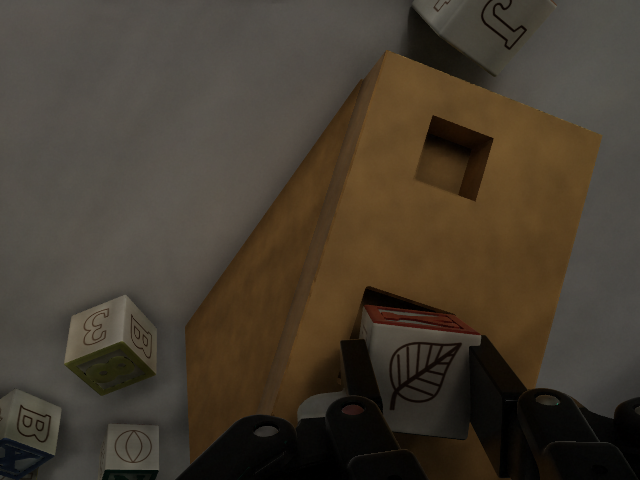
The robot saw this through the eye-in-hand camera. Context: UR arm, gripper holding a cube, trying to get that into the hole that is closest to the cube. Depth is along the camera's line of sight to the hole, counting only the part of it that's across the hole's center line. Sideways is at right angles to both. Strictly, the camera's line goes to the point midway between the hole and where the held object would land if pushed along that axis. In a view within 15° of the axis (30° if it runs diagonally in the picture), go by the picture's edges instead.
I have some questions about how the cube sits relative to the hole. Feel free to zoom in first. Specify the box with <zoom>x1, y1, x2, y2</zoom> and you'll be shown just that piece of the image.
<zoom>320, 240, 530, 450</zoom>
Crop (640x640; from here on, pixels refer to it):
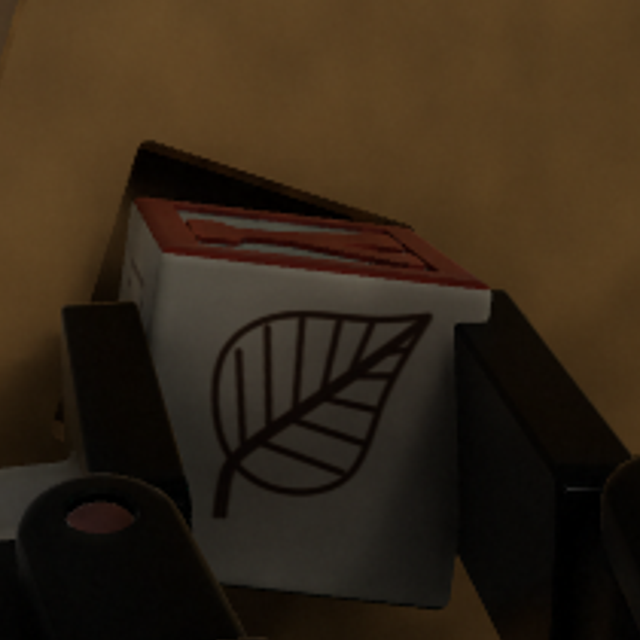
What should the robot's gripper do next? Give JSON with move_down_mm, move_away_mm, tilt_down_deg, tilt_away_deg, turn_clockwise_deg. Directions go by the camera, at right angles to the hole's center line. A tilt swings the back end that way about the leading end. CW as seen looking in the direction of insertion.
{"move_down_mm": -1.4, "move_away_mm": -0.9, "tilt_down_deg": -9, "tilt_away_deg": 6, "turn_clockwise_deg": 12}
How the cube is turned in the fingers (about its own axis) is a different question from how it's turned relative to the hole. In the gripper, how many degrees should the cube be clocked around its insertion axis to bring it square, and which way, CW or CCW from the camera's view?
9° CCW
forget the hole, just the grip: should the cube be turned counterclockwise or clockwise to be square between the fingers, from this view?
counterclockwise
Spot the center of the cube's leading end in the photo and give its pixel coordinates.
(254,350)
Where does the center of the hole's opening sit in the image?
(237,330)
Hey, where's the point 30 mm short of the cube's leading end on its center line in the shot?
(307,432)
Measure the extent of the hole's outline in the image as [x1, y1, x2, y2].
[48, 137, 418, 521]
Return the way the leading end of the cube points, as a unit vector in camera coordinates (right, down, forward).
[-0.02, -0.05, 1.00]
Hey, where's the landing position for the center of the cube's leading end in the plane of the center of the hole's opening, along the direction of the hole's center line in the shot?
(240,344)
